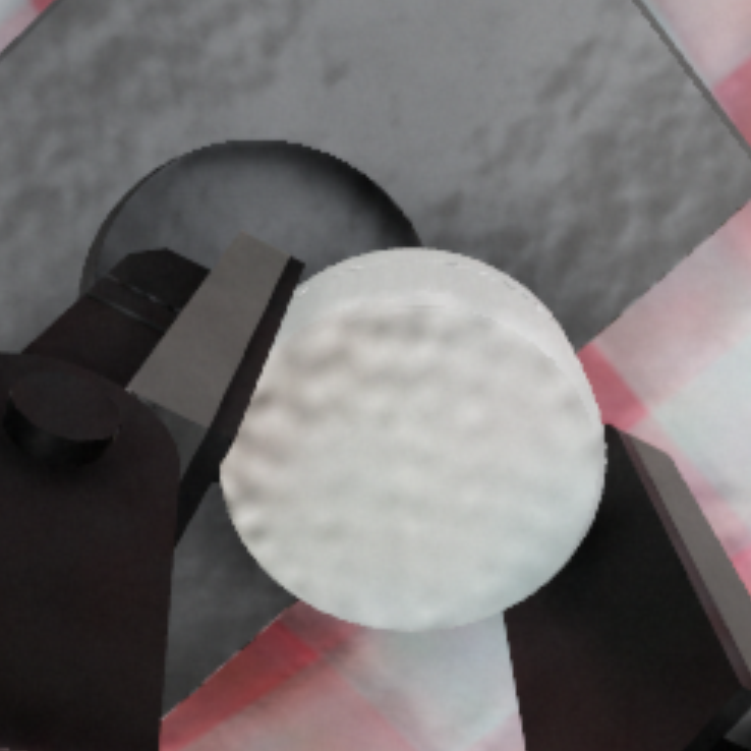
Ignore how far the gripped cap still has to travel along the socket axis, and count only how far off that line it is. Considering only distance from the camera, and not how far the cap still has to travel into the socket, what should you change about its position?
Move it closer to the camera
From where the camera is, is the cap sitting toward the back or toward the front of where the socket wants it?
back
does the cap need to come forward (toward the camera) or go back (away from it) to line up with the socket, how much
forward, 10.0 mm
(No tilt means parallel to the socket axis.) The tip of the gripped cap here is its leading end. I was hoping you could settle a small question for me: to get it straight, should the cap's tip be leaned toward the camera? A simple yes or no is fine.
No
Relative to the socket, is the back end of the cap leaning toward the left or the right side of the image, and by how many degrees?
Toward the left side, 8 degrees
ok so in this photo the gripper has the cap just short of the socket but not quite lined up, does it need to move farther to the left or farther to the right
farther to the left
